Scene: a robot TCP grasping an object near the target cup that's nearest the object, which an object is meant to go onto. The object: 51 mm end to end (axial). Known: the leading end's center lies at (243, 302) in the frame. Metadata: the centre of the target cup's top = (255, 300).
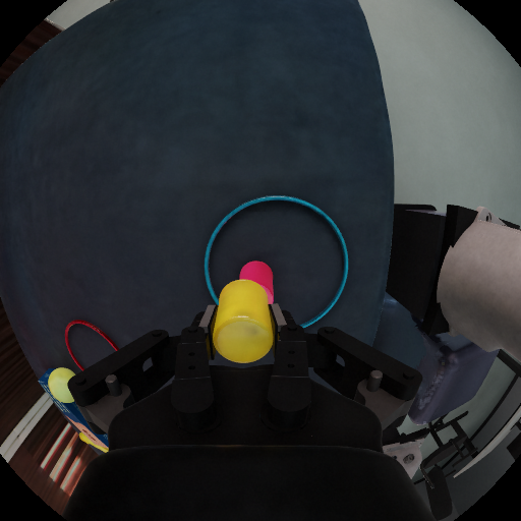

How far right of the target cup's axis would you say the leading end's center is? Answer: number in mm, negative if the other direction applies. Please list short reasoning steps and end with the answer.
Leading end at (243, 302), target cup at (255, 300)
Gap along the axis ≈ 2.6 mm
Pushed straight on, it lands at (243, 300)
Its miss has a component of 11.4 px left
Scale that way ≈ 1.3 px/mm
Offset = 11.4 / 1.3 = 8.8 mm
So: -8.8

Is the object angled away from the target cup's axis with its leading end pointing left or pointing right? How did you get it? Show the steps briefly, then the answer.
Leading end at (243, 302)
50 mm back along its center line: (242, 341)
If it were straight, that would be at (237, 340)
The difference has a component of 5.3 px right
At about 1.79 px/mm, that's 5.3 / 1.79 = 3.0 mm
Its back end leans asin(3.0 / 50) = 3° that way, so its leading end points left
So: left

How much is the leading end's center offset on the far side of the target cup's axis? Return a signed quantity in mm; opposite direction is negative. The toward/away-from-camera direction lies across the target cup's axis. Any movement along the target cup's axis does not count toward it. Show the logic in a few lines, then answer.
Leading end at (243, 302), target cup at (255, 300)
Gap along the axis ≈ 2.6 mm
Pushed straight on, it lands at (243, 300)
Its miss has a component of 1.1 px away from the camera
Scale that way ≈ 1.16 px/mm
Offset = 1.1 / 1.16 = 0.9 mm
So: 0.9
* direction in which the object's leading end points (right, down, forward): [-0.06, -0.27, 0.96]
